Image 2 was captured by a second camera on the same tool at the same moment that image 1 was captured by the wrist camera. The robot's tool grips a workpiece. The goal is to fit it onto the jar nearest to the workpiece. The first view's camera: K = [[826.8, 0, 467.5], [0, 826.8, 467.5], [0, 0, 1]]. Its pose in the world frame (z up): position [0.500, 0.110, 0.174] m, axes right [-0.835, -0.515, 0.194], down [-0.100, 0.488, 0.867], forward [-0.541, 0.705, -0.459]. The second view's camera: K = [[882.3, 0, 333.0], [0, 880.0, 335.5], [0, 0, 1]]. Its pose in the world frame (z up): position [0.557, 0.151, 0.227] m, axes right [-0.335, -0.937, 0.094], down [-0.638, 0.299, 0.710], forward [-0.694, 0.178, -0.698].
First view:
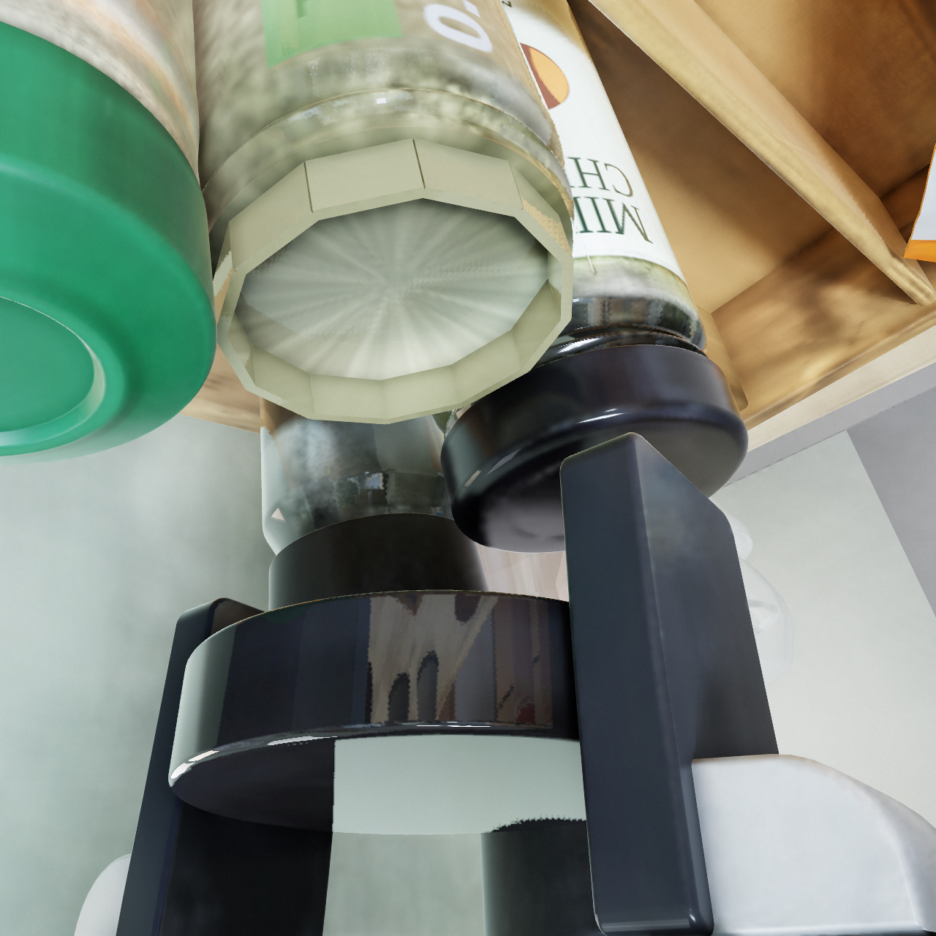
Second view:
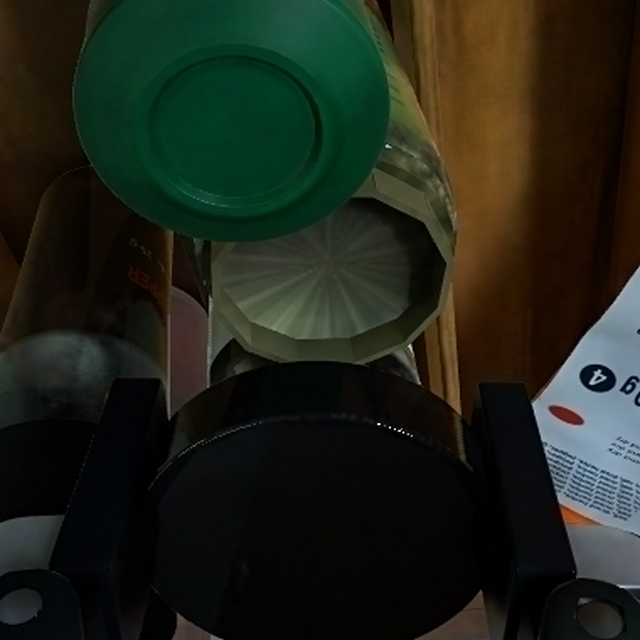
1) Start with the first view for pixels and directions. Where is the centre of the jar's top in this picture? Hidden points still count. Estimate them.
(402, 328)
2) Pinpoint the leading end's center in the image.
(436, 684)
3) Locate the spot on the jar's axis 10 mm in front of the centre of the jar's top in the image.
(415, 396)
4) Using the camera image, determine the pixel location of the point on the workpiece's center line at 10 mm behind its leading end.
(435, 786)
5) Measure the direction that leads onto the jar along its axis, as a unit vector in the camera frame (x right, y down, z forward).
[-0.19, -0.87, 0.46]
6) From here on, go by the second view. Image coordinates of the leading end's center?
(318, 493)
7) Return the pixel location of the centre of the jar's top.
(332, 288)
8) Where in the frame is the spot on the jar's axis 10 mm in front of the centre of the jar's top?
(338, 327)
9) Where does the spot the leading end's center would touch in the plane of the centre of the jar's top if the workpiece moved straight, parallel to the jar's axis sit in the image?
(298, 298)
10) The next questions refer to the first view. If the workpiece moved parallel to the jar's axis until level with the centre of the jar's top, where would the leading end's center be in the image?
(378, 358)
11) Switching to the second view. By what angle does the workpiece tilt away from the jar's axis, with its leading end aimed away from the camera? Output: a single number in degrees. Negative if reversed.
+10
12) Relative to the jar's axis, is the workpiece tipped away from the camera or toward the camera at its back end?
toward
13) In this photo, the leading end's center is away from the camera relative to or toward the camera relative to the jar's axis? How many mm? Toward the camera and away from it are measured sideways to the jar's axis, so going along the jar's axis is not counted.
away, 1.6 mm
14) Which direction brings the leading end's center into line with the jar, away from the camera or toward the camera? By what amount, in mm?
toward, 1.6 mm
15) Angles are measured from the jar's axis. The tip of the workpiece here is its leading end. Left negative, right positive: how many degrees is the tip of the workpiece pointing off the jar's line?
5°
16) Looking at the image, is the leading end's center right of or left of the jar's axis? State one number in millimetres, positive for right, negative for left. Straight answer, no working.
-6.2
